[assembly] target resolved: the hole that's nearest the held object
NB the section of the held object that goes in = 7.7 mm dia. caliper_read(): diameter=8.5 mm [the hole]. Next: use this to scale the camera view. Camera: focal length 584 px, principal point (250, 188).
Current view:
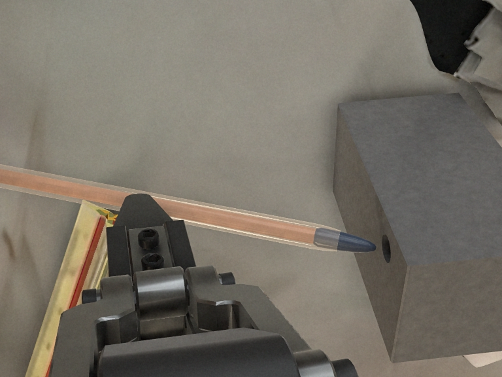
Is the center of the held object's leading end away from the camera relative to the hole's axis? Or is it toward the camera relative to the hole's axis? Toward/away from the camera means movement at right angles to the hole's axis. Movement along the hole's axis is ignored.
Away

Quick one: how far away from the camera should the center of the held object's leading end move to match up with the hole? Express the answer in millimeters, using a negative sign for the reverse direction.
-3.0

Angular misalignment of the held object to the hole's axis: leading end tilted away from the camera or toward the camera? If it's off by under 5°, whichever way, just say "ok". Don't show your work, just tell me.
Toward

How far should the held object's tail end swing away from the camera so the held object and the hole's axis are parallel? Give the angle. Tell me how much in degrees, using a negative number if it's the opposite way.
-12
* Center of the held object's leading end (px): (376, 248)
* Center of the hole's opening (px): (386, 248)
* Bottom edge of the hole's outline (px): (388, 263)
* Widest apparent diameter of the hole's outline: 30 px
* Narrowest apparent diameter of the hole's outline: 8 px
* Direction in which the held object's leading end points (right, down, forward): [0.97, 0.17, -0.19]
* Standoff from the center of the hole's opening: 2.2 mm
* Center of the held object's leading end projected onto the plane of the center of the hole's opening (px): (383, 247)
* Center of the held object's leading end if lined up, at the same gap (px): (378, 249)
